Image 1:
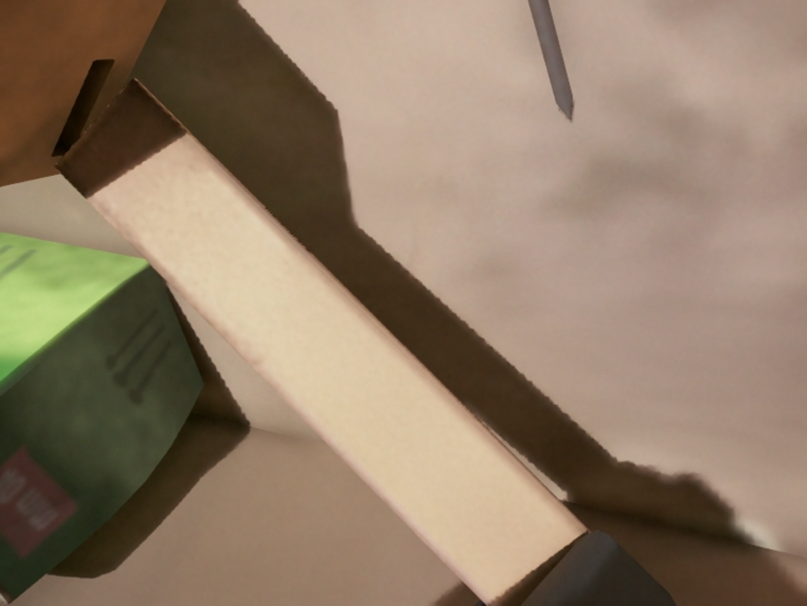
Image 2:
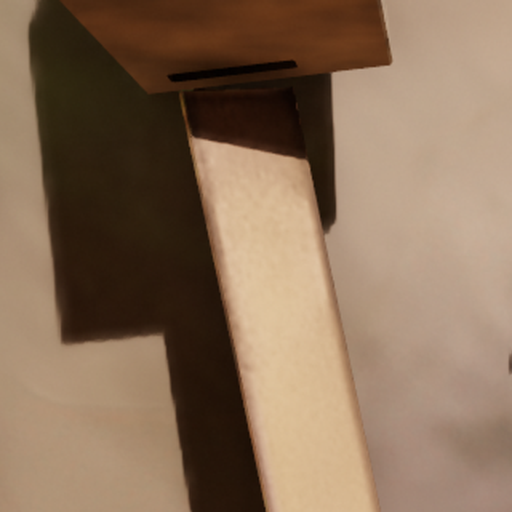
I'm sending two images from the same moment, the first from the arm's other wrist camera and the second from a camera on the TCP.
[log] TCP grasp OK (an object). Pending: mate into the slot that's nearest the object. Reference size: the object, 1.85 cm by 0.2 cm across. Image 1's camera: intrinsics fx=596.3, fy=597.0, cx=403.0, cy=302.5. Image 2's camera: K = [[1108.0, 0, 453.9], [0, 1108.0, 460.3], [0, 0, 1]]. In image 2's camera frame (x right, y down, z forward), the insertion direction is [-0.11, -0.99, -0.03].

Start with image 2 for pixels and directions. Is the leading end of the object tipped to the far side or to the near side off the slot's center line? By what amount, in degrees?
1° to the far side
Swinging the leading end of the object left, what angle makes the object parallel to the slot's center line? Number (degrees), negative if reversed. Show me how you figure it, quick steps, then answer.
Leading end at (237, 90)
50 mm back along its center line: (301, 400)
If it were straight, that would be at (274, 404)
The difference has a component of 27.1 px right
At about 6.33 px/mm, that's 27.1 / 6.33 = 4.3 mm
Its rear end leans asin(4.3 / 50) = 5° that way, so its leading end points left
So: -5
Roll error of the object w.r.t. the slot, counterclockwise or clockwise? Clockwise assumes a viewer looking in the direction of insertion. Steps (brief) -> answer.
Across its leading end, its midline runs from (180, 92) to (291, 88)
Matched to the slot, that would run from (180, 102) to (294, 78)
So it's rolled about 29° clockwise
So: clockwise
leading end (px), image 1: (96, 123)
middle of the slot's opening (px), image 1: (81, 110)
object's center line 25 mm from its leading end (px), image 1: (209, 237)
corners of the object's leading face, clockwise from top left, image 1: (132, 76), (139, 81), (61, 168), (52, 166)
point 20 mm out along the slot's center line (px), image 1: (167, 208)
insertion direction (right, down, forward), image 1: [-0.66, -0.75, -0.01]
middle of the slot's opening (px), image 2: (232, 71)
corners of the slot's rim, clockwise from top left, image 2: (165, 74), (294, 59), (298, 67), (172, 82)
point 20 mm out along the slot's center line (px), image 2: (247, 197)
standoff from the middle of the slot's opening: 3.1 mm
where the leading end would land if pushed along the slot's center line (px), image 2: (234, 71)
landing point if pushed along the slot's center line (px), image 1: (82, 108)
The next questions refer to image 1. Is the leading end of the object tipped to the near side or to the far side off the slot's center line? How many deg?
4° to the far side
